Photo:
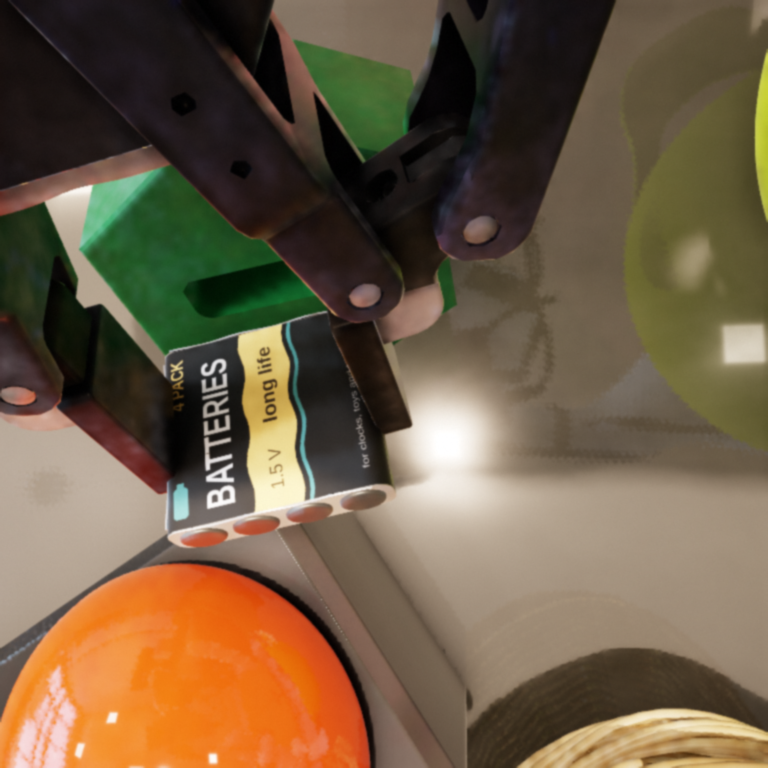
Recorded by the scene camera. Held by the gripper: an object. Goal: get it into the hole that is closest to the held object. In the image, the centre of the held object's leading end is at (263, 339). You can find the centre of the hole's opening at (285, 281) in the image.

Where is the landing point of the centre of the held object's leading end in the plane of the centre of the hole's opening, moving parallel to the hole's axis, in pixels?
(263, 293)

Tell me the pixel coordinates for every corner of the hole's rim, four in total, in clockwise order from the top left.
(177, 284), (377, 238), (388, 278), (202, 320)

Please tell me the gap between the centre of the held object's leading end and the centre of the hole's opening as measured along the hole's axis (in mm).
14.0 mm

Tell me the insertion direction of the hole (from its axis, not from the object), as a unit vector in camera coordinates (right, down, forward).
[-0.11, -0.81, 0.57]

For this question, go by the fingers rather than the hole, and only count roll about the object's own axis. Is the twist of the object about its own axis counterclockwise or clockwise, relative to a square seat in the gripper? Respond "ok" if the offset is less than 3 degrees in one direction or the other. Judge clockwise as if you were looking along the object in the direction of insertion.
ok

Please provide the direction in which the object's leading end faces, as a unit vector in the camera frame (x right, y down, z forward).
[-0.17, -0.85, 0.49]

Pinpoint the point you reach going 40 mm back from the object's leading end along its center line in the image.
(281, 506)

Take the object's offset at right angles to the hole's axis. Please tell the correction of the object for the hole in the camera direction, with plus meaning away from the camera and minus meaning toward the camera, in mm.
-3.9 mm

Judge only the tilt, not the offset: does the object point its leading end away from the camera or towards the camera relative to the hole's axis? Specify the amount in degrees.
towards, 5 degrees

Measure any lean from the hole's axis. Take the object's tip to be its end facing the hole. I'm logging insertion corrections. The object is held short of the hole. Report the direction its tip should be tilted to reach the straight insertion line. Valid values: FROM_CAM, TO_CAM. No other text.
FROM_CAM

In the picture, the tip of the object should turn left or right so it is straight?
right

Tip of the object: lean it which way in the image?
Right

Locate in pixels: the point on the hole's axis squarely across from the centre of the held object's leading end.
(287, 327)
